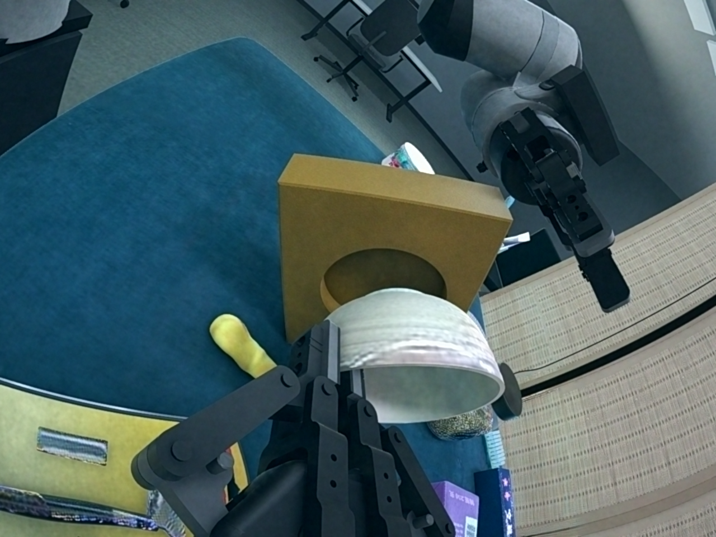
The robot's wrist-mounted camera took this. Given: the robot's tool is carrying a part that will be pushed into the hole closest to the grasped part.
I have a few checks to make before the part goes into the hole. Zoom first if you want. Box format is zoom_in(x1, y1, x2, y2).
zoom_in(290, 200, 530, 440)
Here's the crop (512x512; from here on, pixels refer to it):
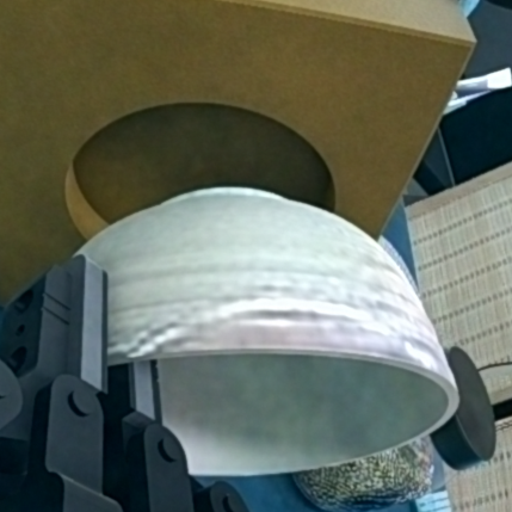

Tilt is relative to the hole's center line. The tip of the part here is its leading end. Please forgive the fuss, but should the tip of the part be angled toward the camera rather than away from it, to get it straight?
No

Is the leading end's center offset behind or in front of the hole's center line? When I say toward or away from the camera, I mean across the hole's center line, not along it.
In front

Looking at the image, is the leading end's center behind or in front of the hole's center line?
In front

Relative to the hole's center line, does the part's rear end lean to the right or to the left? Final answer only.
Right

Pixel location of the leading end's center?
[225, 234]

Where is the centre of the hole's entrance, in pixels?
[199, 206]

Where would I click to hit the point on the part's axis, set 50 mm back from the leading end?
[228, 395]

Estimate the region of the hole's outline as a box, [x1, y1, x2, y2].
[65, 102, 335, 286]

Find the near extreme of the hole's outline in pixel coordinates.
[201, 102]

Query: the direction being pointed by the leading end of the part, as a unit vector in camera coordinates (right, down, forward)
[0.04, -0.79, 0.61]

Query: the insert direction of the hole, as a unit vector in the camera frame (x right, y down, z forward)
[0.10, -0.69, 0.72]

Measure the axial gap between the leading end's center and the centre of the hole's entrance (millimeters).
12.2 mm

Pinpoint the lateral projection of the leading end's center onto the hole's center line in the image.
[197, 236]

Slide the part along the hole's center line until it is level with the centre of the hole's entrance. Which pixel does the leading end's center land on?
[226, 204]

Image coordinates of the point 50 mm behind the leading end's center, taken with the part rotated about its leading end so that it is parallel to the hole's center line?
[219, 383]

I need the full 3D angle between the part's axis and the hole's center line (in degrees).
9 degrees
